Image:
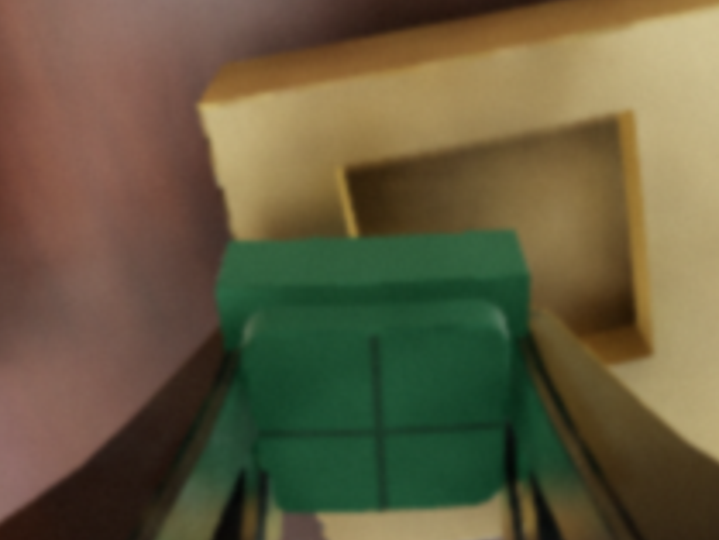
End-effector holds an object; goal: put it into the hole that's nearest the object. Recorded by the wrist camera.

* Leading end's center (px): [377, 351]
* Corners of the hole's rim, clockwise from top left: [334, 168], [634, 109], [653, 355], [390, 409]
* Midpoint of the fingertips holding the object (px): [377, 365]
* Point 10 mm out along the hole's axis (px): [520, 312]
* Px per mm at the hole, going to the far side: 6.8
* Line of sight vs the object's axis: 37°

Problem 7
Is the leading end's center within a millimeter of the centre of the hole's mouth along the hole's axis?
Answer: No
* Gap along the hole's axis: 10.8 mm
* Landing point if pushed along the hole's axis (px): [376, 304]
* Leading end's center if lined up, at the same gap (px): [521, 316]

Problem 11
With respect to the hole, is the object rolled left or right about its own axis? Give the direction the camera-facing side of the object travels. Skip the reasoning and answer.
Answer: Right

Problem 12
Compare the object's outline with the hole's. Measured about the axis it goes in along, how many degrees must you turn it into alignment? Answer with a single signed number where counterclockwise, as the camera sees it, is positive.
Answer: +8 degrees

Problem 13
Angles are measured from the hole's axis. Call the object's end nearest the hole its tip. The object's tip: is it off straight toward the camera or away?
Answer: Toward, by 4°.

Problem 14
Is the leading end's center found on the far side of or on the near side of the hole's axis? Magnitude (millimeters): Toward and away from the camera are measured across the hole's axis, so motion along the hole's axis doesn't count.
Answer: Far side, 1.5 mm

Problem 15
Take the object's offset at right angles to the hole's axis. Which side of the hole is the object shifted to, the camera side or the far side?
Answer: The far side, 1.5 mm.
